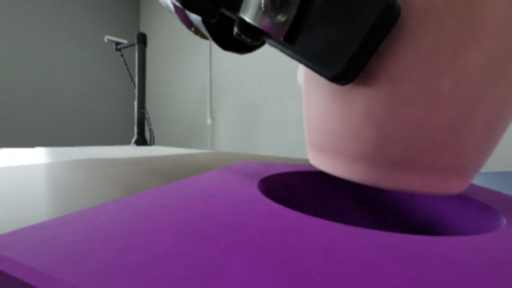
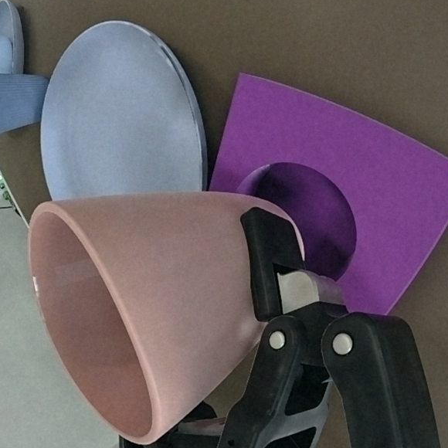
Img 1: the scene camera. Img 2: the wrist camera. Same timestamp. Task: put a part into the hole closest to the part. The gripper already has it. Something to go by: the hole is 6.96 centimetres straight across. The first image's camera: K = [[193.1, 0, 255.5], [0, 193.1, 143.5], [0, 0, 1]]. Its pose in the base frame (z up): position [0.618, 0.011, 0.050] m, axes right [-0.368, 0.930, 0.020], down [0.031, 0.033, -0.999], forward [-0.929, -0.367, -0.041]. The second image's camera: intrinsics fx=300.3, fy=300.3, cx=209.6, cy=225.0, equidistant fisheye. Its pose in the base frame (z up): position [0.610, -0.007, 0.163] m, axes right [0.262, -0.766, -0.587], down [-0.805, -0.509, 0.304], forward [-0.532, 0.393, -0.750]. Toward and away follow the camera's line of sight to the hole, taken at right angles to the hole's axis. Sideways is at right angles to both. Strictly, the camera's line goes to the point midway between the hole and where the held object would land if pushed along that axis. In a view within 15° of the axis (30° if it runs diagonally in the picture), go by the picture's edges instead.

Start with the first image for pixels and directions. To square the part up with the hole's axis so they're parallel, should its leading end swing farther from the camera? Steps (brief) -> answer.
If it were straight, the part would be seen about 82° from end-on
It's seen about 79° from end-on
Its rear end leans 82 - 79 = 3° closer to the camera, so its leading end points farther from the camera
Final answer: No
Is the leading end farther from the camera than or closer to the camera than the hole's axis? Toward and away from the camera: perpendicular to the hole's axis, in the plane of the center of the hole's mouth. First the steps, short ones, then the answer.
The first image: leading end at (372, 171), hole at (351, 187)
The second image: leading end at (257, 249), hole at (287, 232)
Let g be the gap along the axis, d the offset away from the first image's camera, and s the offset to the right in the first image
s ≈ 7.2 mm
In the first image it looks 7.8 mm out along the axis: 0.97 g + 0.22 d - 0.01 s = 7.8
In the second image it looks 17.6 mm out along the axis: 0.5 g + 0.85 d + 0.19 s = 17.6
Solving: g = 4.4 mm, d = 16.5 mm
Final answer: Farther
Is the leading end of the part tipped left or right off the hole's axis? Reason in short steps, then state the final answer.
Leading end at (372, 171)
50 mm back along its center line: (396, 46)
If it were straight, that would be at (378, 51)
The difference has a component of 17.5 px right
At about 3.04 px/mm, that's 17.5 / 3.04 = 5.8 mm
Its rear end leans asin(5.8 / 50) = 7° that way, so its leading end points left
Final answer: Left
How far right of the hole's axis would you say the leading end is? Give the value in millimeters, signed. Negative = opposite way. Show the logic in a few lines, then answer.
Leading end at (372, 171), hole at (351, 187)
Gap along the axis ≈ 4.3 mm
Pushed straight in, it lands at (372, 181)
Its miss has a component of 20.7 px right
Scale that way ≈ 2.9 px/mm
Offset = 20.7 / 2.9 = 7.1 mm
Final answer: +7.1
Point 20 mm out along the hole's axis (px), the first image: (353, 133)
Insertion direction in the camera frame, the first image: [-0.02, 1.00, 0.04]
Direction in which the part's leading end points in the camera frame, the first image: [-0.09, 0.99, 0.14]
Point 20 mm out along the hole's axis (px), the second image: (270, 246)
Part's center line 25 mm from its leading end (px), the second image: (229, 263)
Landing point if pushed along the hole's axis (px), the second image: (261, 246)
